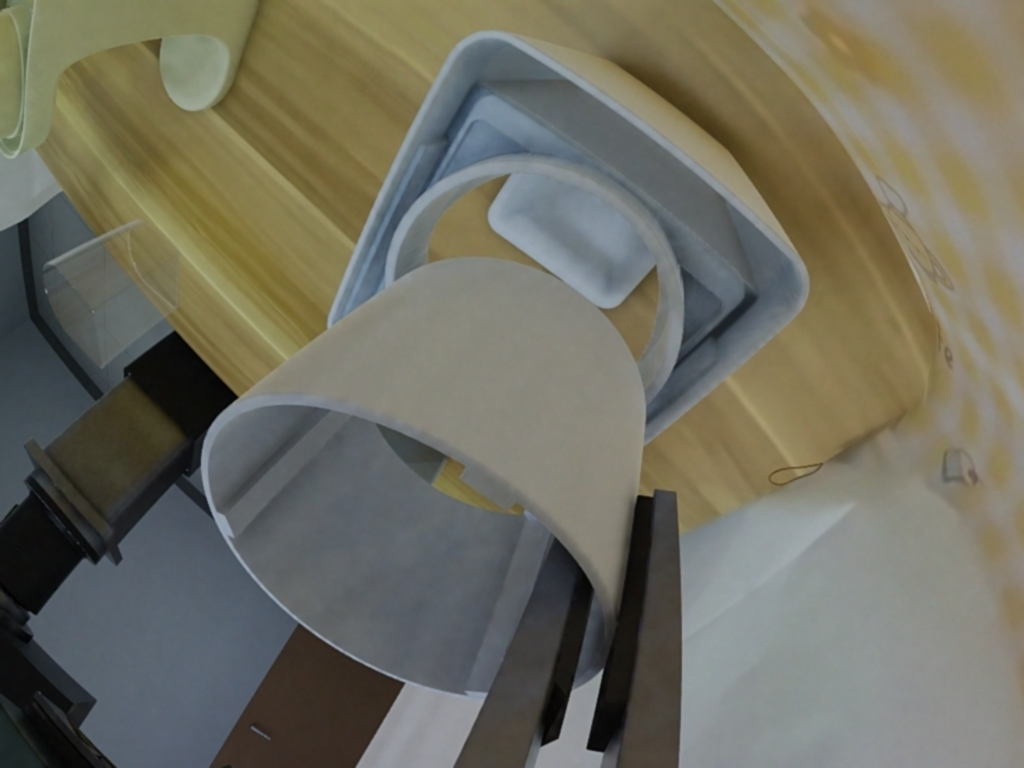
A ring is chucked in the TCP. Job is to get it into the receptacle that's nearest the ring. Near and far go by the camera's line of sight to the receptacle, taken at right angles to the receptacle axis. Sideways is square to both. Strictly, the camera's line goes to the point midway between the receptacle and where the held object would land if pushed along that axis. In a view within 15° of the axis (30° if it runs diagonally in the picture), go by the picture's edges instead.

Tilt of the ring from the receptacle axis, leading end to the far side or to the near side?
Far side

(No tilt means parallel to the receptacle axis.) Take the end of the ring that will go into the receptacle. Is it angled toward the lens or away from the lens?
Away from the lens

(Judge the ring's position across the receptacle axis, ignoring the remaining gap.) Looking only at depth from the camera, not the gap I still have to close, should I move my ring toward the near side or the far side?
Toward the near side.

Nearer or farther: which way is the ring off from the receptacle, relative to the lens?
Farther

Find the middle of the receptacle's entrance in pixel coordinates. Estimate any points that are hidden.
(527, 312)

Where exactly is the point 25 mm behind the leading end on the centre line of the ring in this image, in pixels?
(454, 465)

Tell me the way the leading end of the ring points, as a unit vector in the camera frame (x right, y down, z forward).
[0.27, -0.49, 0.82]

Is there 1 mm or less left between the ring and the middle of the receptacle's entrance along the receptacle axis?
No

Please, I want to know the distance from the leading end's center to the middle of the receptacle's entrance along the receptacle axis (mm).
15.3

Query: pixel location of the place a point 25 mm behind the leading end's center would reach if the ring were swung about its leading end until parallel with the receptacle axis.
(452, 471)

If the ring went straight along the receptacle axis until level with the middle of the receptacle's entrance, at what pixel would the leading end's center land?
(506, 376)
